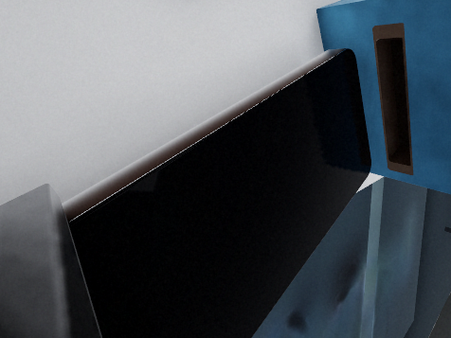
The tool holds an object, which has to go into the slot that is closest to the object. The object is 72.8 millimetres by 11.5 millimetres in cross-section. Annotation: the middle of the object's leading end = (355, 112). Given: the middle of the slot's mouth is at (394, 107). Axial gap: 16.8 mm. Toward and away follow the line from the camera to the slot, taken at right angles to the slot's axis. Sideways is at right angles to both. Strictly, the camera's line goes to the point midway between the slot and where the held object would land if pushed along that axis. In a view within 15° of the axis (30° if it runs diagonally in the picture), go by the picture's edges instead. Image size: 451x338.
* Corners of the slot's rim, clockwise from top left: (375, 39), (402, 37), (410, 166), (388, 161)
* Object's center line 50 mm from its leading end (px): (299, 167)
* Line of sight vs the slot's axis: 35 degrees
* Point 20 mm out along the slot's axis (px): (378, 124)
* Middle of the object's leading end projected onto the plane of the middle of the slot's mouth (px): (369, 99)
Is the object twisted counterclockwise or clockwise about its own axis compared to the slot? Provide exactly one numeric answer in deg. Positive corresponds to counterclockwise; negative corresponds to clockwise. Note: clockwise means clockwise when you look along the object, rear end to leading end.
0
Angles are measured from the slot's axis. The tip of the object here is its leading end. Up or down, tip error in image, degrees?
Up 2°
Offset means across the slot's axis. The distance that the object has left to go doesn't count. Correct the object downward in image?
Yes
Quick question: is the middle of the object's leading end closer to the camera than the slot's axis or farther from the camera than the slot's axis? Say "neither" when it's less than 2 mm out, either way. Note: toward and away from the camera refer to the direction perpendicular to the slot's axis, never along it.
Farther
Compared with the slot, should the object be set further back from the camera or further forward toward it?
Further forward
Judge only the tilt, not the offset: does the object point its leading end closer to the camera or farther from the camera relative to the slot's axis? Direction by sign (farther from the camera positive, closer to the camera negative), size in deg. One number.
+1
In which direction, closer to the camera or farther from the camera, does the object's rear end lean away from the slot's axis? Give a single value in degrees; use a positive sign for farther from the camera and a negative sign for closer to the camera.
-1
